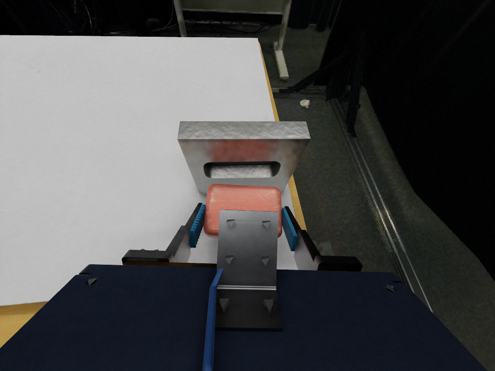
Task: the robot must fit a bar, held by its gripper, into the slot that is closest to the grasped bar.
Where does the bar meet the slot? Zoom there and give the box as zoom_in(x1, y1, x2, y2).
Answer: zoom_in(170, 130, 300, 260)
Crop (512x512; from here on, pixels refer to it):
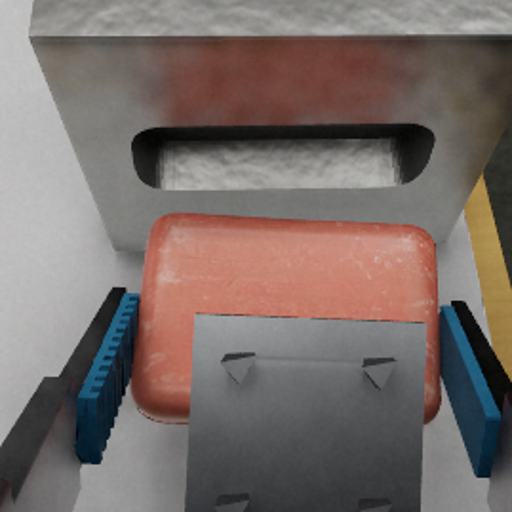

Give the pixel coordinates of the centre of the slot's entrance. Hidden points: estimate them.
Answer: (283, 159)

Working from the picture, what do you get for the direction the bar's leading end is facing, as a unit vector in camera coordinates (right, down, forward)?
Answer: [0.03, -0.92, 0.38]

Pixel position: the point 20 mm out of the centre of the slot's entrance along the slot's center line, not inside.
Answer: (286, 223)

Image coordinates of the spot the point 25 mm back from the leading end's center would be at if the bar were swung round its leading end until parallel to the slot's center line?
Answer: (296, 310)

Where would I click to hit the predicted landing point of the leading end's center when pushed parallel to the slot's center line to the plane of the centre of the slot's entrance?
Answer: (289, 181)

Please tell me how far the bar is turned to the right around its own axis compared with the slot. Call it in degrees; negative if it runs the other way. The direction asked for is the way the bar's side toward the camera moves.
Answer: 0

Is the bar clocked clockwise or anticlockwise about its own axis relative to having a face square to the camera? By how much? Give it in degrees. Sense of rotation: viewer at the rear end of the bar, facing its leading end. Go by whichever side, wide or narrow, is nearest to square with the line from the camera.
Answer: Clockwise, 1 degree

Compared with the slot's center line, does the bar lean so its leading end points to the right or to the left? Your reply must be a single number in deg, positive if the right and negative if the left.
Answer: 5

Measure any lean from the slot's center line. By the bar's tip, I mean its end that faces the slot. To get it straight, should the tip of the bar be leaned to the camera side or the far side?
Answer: Lean it 5° to the far side.

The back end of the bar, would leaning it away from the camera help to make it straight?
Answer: No

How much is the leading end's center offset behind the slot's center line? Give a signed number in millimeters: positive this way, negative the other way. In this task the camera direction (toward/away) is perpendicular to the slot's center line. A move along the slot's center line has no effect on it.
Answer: 12
